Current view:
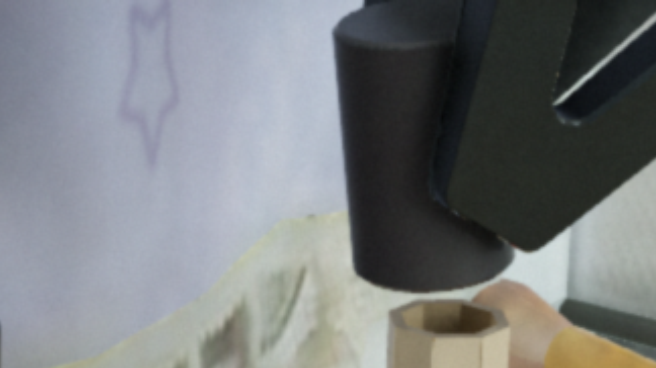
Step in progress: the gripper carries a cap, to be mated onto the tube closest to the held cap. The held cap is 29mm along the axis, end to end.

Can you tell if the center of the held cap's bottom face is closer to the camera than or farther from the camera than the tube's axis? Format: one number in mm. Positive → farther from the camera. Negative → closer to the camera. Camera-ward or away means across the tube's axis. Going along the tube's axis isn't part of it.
-0.6

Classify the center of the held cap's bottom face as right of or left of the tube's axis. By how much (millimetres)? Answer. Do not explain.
2.0 mm left

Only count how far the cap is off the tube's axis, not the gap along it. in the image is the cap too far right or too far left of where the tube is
too far left

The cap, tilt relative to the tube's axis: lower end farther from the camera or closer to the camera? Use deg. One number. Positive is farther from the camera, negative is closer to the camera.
3

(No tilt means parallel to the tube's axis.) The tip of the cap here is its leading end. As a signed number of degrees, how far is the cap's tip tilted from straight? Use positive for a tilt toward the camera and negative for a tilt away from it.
-3°

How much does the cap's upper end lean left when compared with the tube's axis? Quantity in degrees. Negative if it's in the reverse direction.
7

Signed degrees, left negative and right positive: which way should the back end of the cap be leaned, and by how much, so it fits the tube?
+7°

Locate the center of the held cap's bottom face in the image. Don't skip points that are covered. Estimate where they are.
(434, 265)

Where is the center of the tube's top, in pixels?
(449, 318)

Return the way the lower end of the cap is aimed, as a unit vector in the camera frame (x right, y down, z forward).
[0.07, 0.92, 0.39]

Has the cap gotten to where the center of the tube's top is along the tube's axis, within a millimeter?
No

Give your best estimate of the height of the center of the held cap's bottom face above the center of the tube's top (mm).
6.5

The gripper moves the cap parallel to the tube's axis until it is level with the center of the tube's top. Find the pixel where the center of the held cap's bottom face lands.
(431, 318)
